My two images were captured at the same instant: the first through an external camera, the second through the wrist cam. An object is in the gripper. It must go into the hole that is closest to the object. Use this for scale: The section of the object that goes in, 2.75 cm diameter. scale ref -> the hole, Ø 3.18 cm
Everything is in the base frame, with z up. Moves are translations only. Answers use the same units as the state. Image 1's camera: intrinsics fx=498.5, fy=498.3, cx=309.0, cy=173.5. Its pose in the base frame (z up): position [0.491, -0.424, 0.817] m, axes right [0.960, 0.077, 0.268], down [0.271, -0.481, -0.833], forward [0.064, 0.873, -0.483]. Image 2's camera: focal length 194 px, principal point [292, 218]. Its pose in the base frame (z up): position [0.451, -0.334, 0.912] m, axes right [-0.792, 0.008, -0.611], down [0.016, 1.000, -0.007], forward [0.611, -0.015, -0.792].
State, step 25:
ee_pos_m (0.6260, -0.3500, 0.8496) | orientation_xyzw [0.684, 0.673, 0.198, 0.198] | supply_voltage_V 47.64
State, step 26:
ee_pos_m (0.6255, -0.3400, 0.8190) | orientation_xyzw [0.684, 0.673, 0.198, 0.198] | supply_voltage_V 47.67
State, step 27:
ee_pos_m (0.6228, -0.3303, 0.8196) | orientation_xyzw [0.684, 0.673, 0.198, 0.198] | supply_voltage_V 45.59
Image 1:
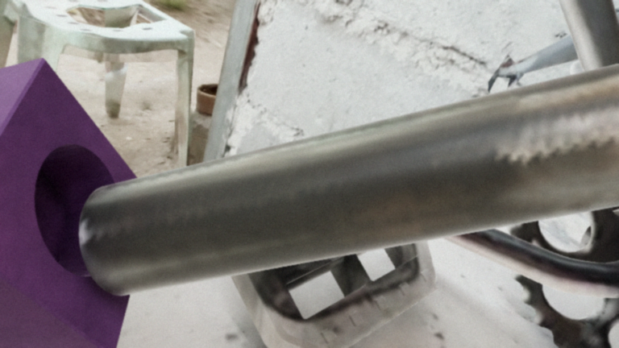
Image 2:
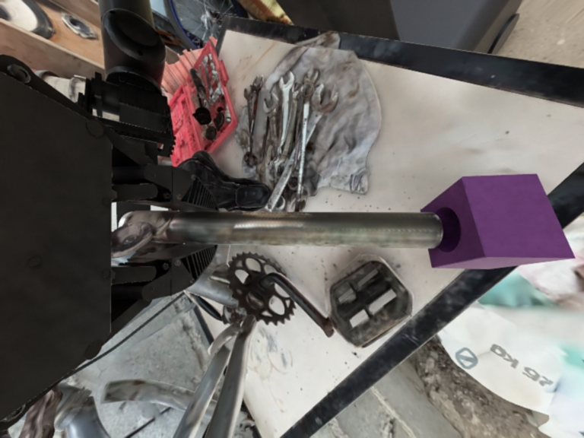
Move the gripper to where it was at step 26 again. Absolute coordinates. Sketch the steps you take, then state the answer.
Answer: Now at (0.6228, -0.3303, 0.8196)
Move by (0.0027, -0.0097, -0.0006)
x: 0.6228 + 0.0027 = 0.6255
y: -0.3303 - 0.0097 = -0.3400
z: 0.8196 - 0.0006 = 0.8190
Final answer: (0.6255, -0.3400, 0.8190)
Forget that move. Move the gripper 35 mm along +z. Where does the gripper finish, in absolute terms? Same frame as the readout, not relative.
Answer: (0.6228, -0.3303, 0.8546)
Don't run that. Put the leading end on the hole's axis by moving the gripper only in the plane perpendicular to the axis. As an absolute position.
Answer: (0.6176, -0.3313, 0.8288)
